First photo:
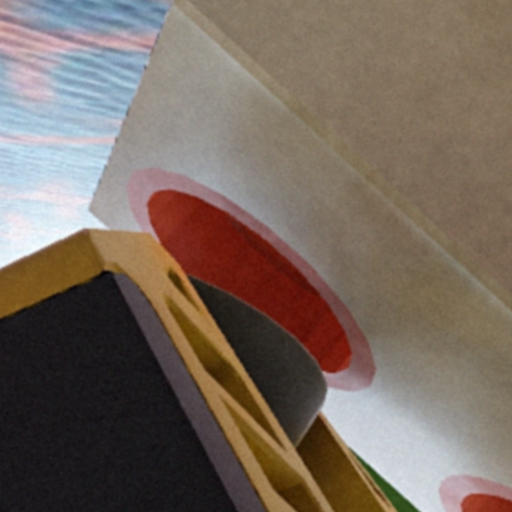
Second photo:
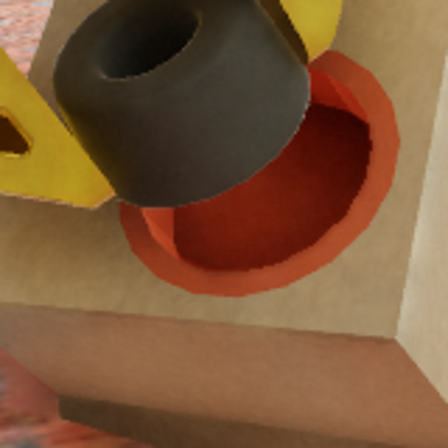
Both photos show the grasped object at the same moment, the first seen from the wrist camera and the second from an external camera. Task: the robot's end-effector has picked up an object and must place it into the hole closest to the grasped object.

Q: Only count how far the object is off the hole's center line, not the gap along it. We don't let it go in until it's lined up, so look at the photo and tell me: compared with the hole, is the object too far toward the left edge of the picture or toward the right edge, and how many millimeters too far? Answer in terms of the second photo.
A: Toward the left edge, 1.6 mm
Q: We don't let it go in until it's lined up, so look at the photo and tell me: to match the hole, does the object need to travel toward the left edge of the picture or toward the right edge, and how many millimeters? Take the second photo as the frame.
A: Toward the right edge, 1.6 mm
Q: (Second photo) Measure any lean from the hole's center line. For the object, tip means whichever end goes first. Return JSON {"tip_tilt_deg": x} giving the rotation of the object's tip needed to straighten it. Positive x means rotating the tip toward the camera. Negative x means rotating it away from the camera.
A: {"tip_tilt_deg": -11}
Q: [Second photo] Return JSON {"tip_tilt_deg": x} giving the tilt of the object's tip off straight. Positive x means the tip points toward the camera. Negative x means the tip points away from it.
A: {"tip_tilt_deg": 11}
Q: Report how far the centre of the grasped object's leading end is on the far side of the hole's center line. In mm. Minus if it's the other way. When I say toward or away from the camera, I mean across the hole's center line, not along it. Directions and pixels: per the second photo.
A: 2.4
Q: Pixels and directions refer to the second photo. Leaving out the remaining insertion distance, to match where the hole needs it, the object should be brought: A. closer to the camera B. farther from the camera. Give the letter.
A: A
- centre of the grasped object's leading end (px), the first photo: x=214, y=331
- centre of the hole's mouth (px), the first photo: x=245, y=284
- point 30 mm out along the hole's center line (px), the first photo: x=50, y=506
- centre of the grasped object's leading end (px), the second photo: x=201, y=126
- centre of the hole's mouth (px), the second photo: x=249, y=163
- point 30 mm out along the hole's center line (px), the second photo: x=121, y=3
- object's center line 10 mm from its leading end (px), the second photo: x=160, y=61
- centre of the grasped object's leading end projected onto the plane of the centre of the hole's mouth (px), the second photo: x=227, y=158
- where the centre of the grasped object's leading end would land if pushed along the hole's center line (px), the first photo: x=257, y=282
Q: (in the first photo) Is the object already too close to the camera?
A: Yes
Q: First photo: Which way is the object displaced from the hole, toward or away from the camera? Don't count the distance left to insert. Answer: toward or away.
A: toward
